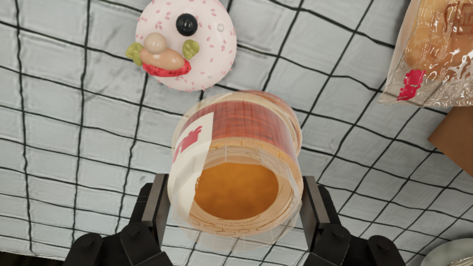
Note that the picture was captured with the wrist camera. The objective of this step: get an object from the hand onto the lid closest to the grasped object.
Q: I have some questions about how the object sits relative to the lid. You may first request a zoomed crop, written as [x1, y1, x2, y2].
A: [90, 0, 350, 260]
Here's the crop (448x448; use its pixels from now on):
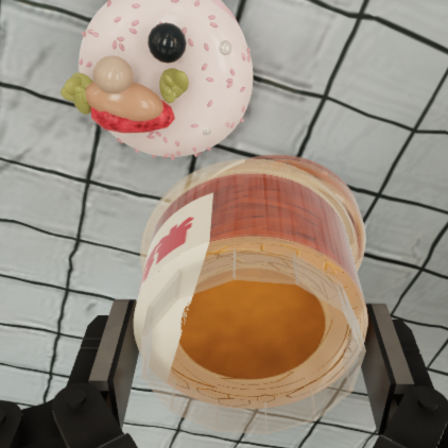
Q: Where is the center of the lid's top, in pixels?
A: (275, 253)
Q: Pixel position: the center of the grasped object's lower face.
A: (249, 252)
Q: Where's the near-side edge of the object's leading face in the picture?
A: (242, 157)
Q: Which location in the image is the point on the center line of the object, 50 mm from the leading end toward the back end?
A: (251, 343)
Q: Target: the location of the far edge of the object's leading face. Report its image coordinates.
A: (255, 329)
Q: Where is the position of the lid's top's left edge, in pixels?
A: (184, 259)
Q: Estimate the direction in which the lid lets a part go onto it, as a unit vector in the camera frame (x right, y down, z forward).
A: [-0.02, -0.58, 0.81]
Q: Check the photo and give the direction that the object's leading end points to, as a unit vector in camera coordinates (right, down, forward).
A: [-0.02, -0.54, 0.84]
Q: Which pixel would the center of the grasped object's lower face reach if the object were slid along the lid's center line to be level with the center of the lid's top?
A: (249, 245)
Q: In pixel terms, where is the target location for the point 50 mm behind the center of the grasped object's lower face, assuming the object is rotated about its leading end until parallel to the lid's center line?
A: (252, 348)
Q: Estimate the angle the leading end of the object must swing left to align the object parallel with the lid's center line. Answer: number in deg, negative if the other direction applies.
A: 0
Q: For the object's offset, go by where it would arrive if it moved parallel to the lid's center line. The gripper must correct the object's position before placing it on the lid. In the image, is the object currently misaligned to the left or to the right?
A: To the left
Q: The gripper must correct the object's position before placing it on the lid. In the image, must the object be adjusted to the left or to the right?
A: To the right
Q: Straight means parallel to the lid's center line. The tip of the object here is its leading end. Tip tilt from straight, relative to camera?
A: 3° away from the camera.
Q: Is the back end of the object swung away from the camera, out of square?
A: No
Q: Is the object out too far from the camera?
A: No
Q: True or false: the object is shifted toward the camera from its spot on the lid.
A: True
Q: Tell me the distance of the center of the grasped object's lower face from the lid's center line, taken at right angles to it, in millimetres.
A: 11.4 mm
